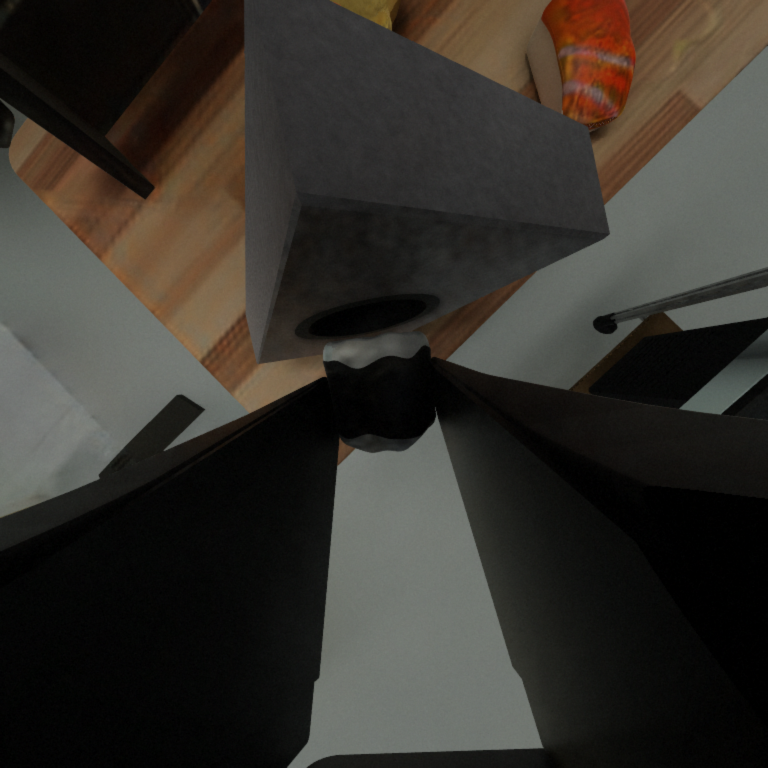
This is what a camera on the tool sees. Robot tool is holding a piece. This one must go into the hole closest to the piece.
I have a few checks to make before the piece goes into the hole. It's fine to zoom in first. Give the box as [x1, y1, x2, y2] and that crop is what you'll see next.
[230, 250, 460, 480]
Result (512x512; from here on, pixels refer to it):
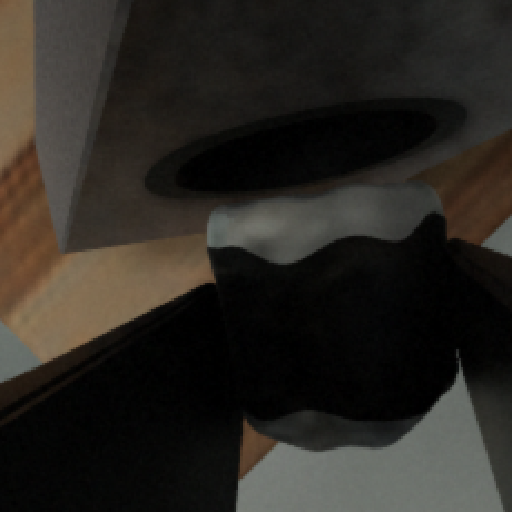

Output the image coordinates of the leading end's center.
(319, 191)

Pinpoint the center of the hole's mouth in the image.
(307, 157)

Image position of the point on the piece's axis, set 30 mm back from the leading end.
(347, 394)

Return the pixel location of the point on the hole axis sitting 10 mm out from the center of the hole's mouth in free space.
(322, 225)

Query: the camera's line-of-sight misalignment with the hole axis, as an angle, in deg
77 degrees

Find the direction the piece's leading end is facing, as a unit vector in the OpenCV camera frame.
[-0.14, -0.98, -0.11]

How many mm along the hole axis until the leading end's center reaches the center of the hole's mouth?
5 mm

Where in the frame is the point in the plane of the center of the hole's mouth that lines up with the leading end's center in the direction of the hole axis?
(311, 155)

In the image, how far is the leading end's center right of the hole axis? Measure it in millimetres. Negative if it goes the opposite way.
1

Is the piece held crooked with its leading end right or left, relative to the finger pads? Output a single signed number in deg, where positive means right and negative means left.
2

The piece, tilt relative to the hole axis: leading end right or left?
right

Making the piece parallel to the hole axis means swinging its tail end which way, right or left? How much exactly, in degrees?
right, 4 degrees

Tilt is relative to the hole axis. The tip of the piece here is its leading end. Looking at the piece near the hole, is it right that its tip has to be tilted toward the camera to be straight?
No

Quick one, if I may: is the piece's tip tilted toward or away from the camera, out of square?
Toward

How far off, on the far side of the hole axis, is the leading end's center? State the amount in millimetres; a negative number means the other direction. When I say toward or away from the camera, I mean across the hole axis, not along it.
-1
